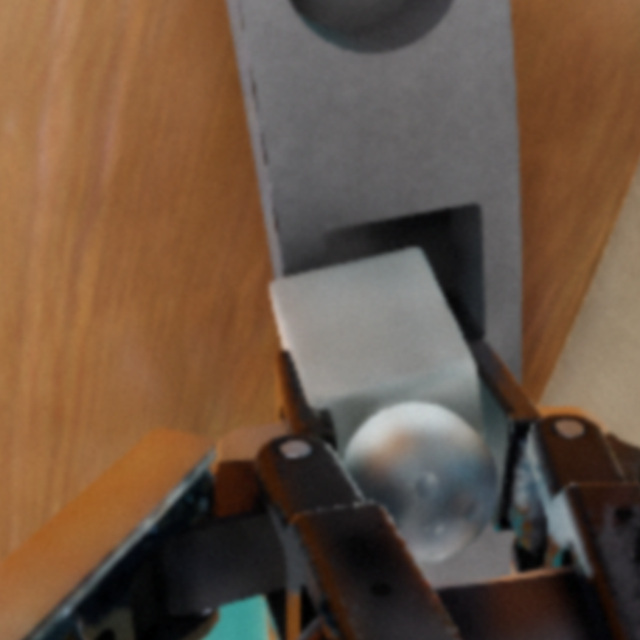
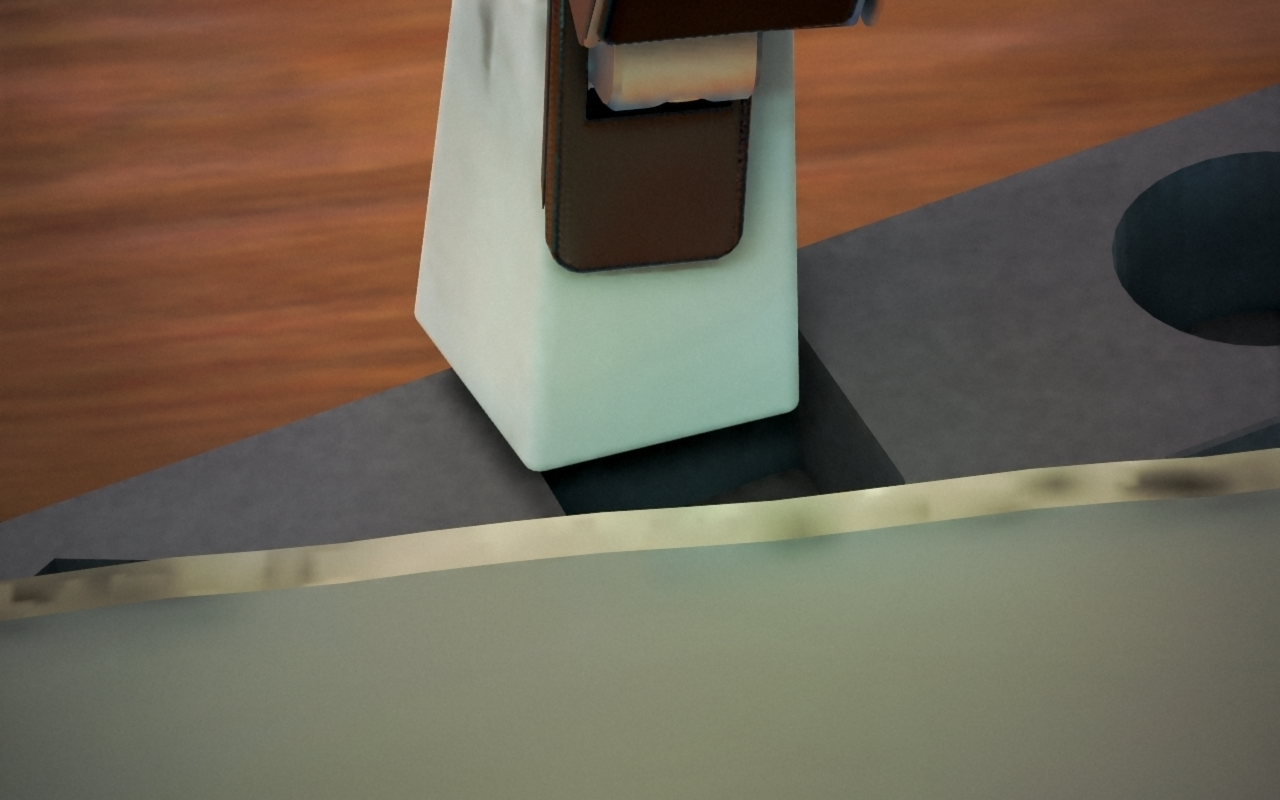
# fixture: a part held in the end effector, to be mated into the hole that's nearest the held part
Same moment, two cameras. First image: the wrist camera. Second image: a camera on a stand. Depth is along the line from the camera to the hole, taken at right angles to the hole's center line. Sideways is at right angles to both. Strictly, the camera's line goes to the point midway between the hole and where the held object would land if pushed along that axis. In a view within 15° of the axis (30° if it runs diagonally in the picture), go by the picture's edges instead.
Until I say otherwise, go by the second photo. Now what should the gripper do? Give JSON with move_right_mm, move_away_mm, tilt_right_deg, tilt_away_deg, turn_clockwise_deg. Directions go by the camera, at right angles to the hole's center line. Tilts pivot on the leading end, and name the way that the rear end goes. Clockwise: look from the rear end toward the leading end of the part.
{"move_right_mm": 10.1, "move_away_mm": -11.2, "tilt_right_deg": -9, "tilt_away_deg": -5, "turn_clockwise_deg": 3}
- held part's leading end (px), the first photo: (358, 333)
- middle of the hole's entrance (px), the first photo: (408, 288)
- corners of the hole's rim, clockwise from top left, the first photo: (321, 231), (481, 201), (485, 339), (338, 369)
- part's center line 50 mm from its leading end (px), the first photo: (399, 436)
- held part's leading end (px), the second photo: (604, 365)
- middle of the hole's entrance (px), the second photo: (701, 445)
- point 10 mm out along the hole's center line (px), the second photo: (692, 381)
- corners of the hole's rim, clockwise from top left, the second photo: (498, 404), (782, 306), (910, 487), (614, 594)
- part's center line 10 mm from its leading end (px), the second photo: (607, 295)
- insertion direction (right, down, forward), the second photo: [0.10, 0.75, 0.65]
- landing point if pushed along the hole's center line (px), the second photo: (608, 395)
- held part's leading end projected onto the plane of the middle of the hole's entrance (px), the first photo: (354, 322)
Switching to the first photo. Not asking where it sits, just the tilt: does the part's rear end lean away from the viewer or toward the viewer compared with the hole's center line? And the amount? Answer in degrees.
toward, 10.5°
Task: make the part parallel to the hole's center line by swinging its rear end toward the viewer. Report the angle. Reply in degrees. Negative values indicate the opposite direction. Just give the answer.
-10.5
